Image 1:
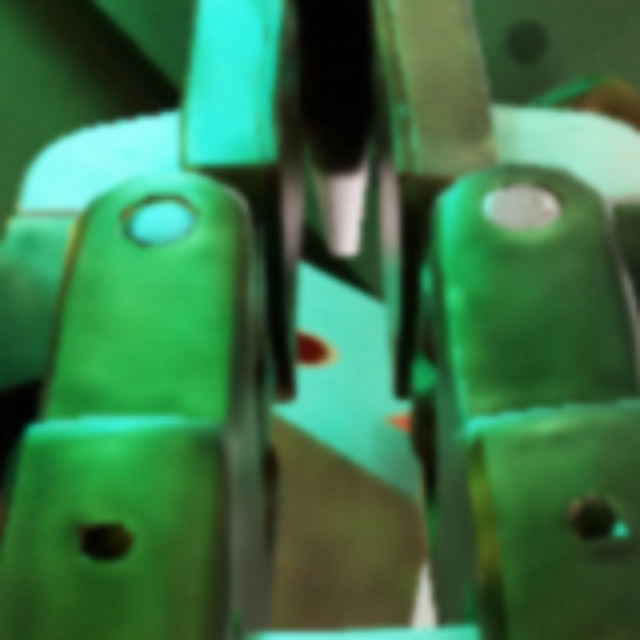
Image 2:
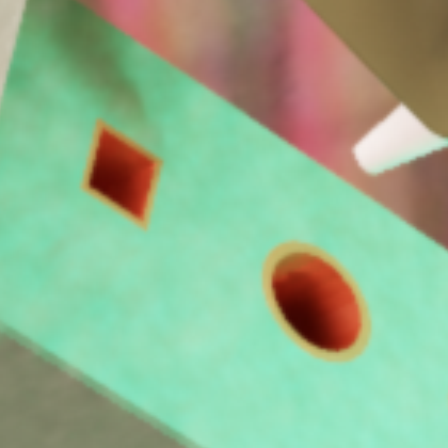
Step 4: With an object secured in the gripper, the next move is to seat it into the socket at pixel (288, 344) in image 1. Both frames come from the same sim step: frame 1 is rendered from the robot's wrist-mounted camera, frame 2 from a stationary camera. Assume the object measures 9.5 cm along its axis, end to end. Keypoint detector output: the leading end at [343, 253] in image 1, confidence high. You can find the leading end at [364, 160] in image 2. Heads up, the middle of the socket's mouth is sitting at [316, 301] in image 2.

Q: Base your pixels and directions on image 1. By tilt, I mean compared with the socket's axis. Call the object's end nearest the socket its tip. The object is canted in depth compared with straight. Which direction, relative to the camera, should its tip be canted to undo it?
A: Toward the camera
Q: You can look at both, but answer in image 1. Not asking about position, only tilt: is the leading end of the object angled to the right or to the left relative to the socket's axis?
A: Right
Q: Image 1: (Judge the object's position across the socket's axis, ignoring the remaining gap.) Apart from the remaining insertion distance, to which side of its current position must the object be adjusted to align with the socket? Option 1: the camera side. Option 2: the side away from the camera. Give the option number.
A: 2
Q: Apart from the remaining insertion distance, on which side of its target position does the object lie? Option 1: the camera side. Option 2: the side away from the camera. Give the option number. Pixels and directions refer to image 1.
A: 1
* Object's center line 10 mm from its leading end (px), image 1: [337, 150]
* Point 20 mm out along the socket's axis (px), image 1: [319, 148]
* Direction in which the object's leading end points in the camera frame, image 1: [0.06, 0.91, 0.40]
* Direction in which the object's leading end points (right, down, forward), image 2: [-0.78, 0.47, 0.41]
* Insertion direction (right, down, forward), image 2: [-0.73, 0.36, 0.59]
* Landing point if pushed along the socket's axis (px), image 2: [245, 220]
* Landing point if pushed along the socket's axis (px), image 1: [321, 381]
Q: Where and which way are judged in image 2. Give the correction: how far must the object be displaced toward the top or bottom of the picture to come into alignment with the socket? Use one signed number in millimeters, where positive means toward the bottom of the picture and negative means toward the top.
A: +8 mm
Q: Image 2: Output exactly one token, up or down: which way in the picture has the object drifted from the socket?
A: up
